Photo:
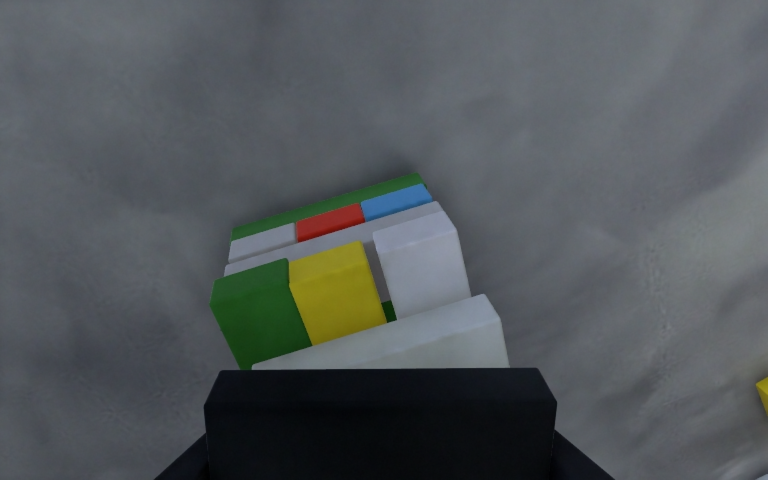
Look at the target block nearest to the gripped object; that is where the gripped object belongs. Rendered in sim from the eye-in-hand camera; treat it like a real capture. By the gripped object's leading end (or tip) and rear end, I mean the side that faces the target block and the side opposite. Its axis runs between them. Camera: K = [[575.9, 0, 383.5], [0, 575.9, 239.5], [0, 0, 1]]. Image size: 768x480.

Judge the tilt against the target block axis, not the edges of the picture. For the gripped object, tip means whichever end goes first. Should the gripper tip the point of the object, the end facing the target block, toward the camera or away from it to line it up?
Toward the camera
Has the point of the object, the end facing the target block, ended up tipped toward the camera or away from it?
Away from it
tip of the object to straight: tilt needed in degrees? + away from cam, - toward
-9.1°
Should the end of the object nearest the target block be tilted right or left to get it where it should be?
left
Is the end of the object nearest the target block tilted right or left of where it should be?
right
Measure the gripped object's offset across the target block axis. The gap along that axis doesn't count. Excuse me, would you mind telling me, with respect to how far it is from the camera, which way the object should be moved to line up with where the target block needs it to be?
Nearer the camera
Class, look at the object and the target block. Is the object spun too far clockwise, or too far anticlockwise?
clockwise
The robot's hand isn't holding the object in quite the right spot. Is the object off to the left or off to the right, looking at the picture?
It's off to the right.
